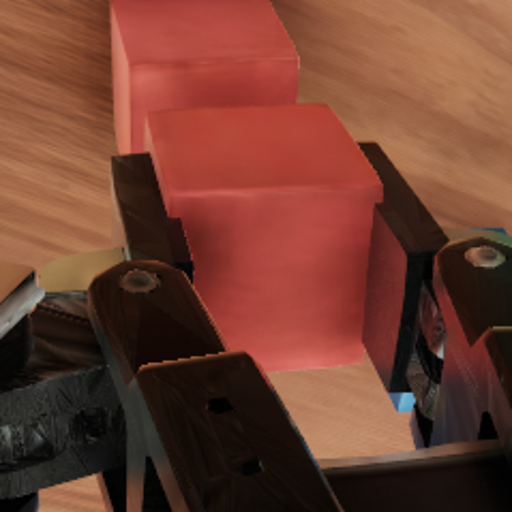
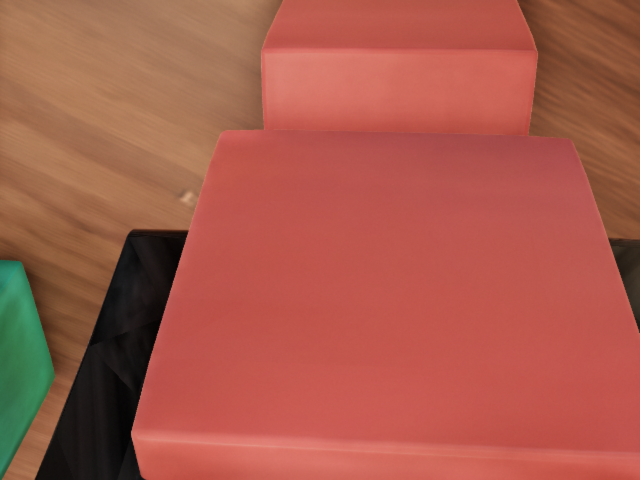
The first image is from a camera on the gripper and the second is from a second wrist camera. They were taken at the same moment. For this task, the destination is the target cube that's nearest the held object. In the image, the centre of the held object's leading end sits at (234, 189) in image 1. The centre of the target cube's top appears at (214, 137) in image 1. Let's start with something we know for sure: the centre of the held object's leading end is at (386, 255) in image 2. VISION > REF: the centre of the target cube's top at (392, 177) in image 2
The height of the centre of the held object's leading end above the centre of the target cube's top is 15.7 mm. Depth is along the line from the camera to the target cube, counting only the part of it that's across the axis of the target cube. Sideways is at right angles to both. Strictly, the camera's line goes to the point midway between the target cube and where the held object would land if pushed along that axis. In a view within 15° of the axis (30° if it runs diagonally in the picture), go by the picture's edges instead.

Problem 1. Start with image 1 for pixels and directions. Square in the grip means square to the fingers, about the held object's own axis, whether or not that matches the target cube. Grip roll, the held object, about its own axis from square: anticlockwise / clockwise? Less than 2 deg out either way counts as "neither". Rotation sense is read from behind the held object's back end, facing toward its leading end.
neither

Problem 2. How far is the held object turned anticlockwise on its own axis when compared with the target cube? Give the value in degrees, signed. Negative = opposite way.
-1

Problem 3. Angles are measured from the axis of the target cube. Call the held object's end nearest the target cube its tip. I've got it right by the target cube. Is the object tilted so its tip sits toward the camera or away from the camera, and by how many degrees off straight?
Tip away from the camera, 8°

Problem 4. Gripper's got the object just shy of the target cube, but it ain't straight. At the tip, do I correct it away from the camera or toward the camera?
Toward
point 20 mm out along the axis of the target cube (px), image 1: (237, 202)
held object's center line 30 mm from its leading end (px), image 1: (273, 282)
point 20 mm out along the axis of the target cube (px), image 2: (390, 286)
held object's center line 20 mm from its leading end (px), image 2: (386, 439)
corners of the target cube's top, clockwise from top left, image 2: (255, 46), (543, 49), (508, 287), (272, 278)
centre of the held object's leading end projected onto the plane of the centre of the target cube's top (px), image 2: (388, 174)
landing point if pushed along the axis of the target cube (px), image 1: (216, 139)
